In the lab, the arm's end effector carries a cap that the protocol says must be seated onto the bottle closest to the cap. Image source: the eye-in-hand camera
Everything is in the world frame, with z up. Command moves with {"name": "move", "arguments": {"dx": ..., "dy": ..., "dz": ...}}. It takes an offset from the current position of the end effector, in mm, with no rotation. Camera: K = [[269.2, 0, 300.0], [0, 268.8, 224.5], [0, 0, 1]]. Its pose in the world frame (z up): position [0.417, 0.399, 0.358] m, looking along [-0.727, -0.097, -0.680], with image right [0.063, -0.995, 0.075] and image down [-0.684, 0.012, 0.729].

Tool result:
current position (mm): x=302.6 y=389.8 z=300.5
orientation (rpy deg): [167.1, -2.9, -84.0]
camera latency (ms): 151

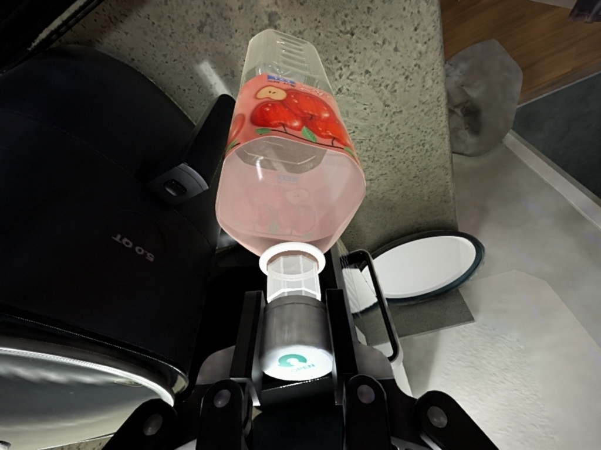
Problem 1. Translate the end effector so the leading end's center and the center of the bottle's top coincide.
{"name": "move", "arguments": {"dx": 3.8, "dy": 0.6, "dz": -5.2}}

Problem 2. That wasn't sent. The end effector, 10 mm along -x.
{"name": "move", "arguments": {"dx": -10.0, "dy": 0.0, "dz": 0.0}}
